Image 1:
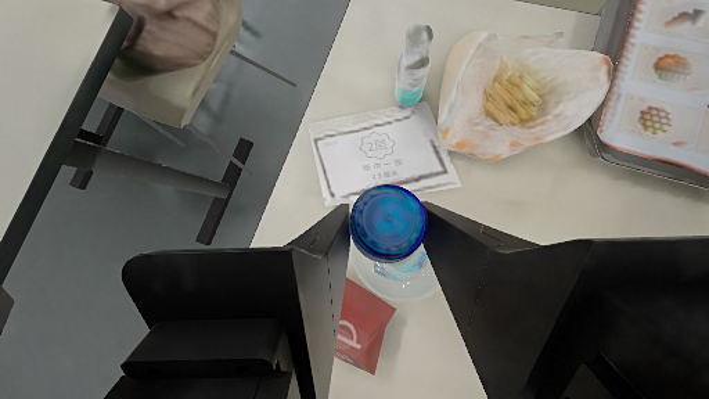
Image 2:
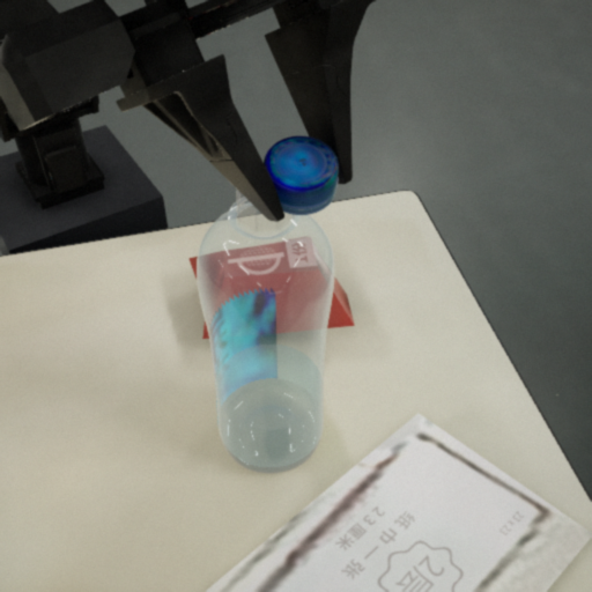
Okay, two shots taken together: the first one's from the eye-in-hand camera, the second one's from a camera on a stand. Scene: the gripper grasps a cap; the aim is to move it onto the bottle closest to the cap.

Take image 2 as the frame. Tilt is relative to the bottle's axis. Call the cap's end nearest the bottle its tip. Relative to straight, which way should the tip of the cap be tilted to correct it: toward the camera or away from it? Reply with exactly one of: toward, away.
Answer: toward
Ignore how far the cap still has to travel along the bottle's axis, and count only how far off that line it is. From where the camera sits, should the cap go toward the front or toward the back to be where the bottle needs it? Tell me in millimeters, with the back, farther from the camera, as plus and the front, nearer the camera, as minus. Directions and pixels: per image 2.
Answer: +4 mm
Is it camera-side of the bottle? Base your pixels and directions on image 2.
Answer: Yes.
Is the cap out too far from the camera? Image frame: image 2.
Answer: No
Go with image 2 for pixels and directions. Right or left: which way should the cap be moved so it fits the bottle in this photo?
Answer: left
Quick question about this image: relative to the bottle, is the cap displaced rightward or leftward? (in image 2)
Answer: It's displaced rightward.
